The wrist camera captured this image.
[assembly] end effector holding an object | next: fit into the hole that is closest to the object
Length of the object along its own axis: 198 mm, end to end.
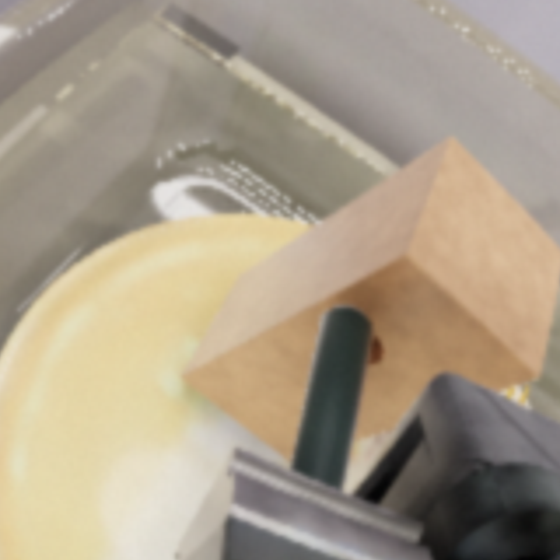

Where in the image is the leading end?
x=349, y=314

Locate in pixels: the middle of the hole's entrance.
x=349, y=342

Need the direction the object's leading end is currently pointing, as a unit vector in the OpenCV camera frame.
[0.19, -0.69, 0.70]

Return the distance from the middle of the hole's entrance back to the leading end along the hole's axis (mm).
2.3 mm

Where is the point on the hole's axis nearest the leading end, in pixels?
x=346, y=349

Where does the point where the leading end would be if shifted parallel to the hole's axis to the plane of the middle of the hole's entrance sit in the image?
x=352, y=308

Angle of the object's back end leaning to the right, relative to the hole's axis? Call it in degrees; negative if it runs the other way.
9.4

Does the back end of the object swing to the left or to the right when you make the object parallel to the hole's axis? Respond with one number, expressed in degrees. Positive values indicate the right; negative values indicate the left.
-9.4

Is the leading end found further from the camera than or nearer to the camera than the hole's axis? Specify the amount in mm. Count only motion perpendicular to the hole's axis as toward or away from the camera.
nearer, 13.3 mm

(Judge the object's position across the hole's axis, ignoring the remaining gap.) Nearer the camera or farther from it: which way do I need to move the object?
Farther from it.

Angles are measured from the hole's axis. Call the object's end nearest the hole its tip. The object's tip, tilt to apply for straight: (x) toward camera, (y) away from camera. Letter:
x

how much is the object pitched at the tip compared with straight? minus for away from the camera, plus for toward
-3.7°
